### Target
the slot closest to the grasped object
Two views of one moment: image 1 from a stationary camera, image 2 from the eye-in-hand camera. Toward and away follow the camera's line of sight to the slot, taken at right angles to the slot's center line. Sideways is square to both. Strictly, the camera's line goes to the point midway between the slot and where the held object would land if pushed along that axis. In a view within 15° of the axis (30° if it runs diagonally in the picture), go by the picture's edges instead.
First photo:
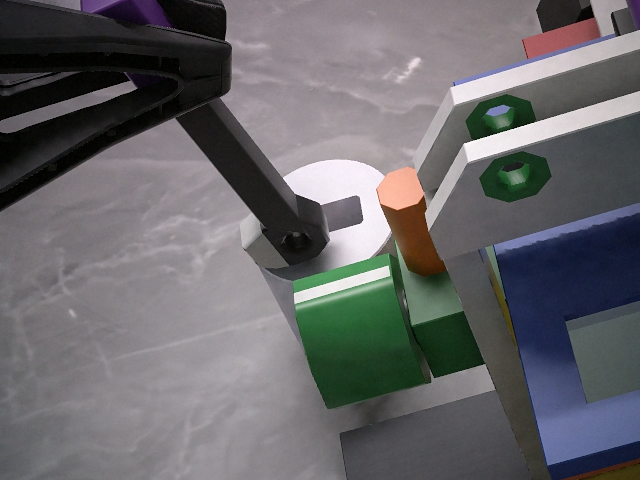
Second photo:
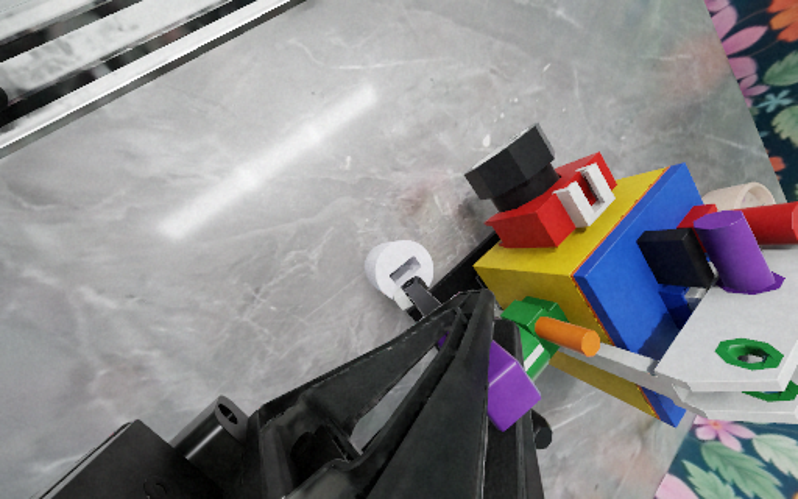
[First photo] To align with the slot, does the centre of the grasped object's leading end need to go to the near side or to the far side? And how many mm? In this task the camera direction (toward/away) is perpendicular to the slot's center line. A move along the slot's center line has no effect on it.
8.6 mm to the far side
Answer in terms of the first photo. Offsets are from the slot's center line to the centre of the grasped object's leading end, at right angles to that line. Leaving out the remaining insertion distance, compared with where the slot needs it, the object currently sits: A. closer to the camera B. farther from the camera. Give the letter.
A
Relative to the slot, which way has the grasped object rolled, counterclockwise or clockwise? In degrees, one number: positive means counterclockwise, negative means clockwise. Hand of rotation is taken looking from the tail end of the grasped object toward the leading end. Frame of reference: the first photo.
0
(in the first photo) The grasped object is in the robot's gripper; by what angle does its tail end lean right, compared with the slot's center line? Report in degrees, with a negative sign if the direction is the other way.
-9
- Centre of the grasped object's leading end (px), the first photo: (301, 250)
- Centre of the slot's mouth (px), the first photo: (321, 219)
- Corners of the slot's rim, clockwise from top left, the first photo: (280, 216), (359, 194), (364, 222), (284, 244)
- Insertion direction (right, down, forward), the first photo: [0.28, 0.59, 0.76]
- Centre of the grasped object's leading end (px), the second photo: (408, 288)
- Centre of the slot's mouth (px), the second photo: (405, 270)
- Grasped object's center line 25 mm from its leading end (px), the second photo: (416, 298)
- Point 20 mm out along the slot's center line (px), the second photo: (415, 273)
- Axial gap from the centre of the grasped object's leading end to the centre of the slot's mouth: 1.8 mm
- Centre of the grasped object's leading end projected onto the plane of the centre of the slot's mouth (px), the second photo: (407, 288)
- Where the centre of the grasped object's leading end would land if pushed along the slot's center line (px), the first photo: (303, 253)
